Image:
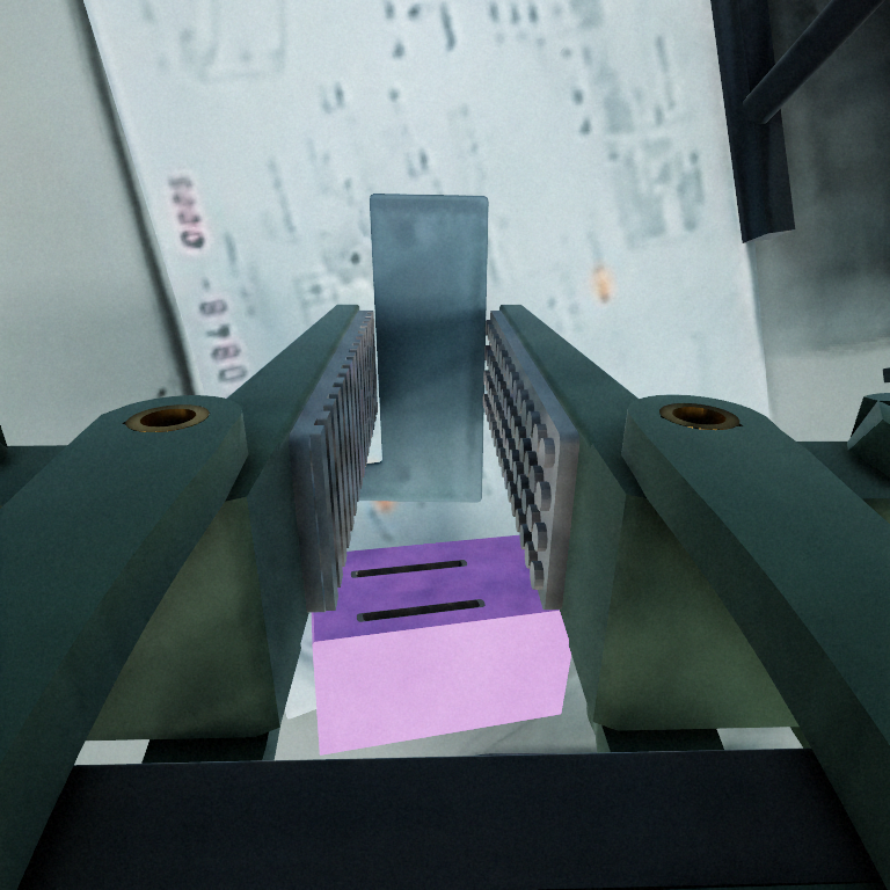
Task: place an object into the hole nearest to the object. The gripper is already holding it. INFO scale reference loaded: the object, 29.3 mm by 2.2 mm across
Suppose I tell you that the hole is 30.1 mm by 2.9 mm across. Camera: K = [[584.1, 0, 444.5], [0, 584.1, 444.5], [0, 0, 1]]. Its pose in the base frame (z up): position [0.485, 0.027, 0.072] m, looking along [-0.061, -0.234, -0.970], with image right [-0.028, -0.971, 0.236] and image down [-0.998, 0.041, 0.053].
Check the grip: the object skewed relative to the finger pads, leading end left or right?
left

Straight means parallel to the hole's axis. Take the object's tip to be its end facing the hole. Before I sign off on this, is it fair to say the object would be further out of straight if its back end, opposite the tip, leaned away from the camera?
Yes

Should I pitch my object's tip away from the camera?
Yes.

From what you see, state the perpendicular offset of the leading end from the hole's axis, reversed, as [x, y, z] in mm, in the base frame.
[0.5, -1.9, -1.1]

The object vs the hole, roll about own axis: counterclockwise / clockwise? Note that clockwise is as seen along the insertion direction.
clockwise

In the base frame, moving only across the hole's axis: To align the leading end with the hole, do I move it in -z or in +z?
-z

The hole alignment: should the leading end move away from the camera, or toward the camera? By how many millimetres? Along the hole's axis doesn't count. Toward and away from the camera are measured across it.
away, 1.6 mm

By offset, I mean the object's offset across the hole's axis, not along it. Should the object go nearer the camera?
No

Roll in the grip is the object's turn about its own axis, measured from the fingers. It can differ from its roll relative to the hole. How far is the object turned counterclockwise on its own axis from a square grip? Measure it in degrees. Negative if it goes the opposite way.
-1

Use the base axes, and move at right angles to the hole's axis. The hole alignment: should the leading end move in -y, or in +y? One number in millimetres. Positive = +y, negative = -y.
-1.9

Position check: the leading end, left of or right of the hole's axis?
left

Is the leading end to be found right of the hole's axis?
no

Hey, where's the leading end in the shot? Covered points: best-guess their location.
(418, 501)

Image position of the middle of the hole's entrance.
(422, 610)

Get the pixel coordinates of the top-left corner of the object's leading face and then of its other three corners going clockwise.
(357, 497), (479, 501), (480, 505), (356, 501)

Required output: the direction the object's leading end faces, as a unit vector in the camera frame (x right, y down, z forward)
[-0.04, 0.94, 0.34]

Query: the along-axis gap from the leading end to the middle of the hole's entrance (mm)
32.7 mm

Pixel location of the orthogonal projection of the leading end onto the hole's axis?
(425, 498)

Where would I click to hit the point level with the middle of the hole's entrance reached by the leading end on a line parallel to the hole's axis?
(415, 614)

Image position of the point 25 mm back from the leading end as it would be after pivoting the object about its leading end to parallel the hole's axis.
(421, 399)

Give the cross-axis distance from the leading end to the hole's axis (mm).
2.2 mm

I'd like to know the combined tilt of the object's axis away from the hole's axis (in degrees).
4°
